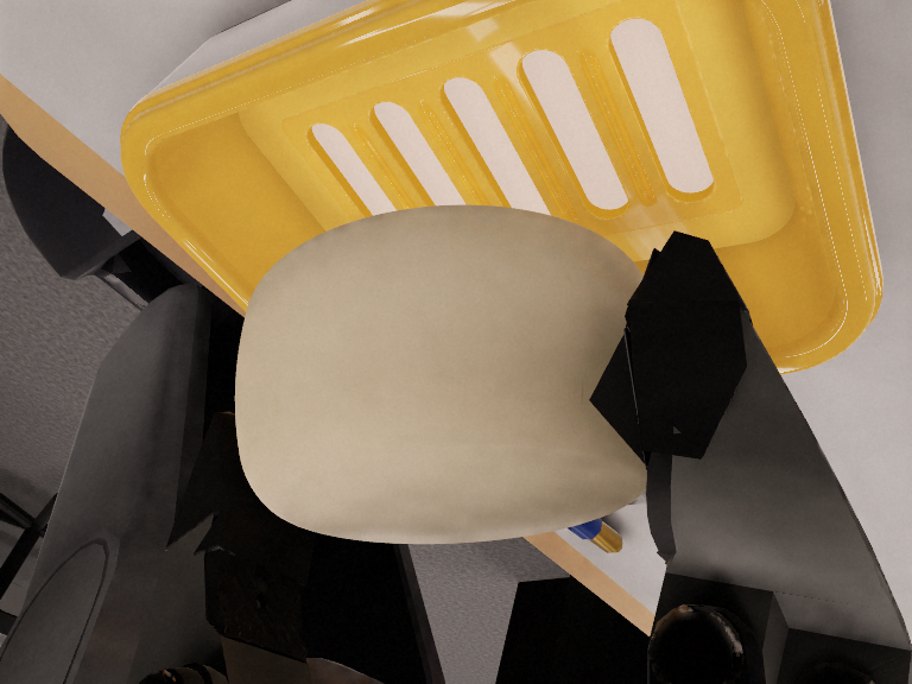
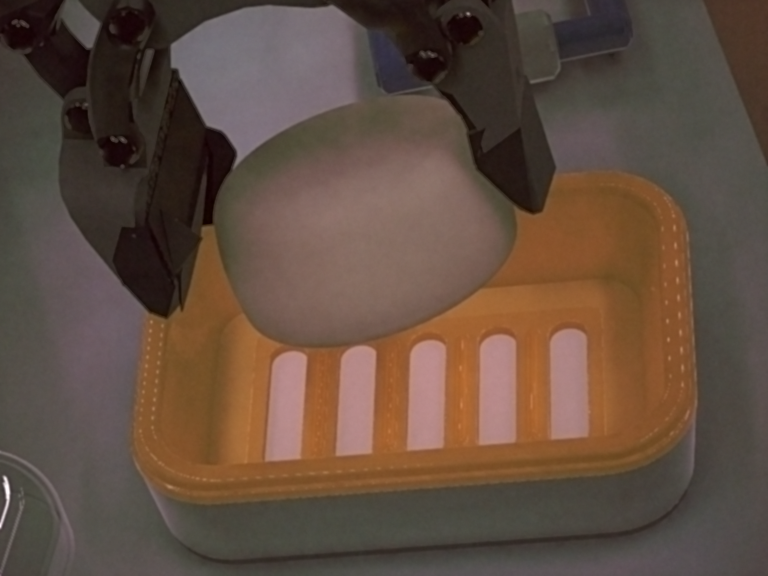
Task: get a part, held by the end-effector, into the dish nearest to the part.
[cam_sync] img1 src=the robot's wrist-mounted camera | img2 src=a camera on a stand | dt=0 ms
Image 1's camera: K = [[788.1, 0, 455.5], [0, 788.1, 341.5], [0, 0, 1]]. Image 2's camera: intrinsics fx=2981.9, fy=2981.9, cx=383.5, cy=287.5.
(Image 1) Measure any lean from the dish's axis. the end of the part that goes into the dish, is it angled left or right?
left

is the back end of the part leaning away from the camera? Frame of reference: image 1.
yes

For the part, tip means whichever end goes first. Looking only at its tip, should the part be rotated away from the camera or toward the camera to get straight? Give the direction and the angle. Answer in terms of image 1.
Away from the camera, 6.2°

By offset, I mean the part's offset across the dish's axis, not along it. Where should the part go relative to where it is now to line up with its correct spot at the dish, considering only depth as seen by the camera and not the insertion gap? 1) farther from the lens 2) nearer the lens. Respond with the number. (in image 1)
1

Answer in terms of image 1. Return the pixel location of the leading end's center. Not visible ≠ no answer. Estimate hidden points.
(448, 312)

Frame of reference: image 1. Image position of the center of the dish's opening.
(467, 253)

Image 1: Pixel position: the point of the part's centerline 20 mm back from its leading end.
(455, 423)

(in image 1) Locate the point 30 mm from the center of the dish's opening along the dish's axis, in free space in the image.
(421, 383)

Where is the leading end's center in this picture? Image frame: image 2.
(385, 277)

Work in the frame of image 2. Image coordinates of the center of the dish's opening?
(410, 319)

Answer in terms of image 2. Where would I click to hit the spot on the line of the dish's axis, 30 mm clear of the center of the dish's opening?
(391, 229)

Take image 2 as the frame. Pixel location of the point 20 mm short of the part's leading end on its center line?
(357, 202)

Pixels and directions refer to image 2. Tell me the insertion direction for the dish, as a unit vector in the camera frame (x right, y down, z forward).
[0.15, 0.69, 0.71]

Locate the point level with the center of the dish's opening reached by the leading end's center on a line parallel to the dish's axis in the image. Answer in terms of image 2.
(396, 330)

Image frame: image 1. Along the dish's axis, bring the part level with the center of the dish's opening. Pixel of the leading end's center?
(475, 238)

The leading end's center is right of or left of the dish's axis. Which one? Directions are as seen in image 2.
Left

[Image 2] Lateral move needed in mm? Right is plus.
3.8 mm
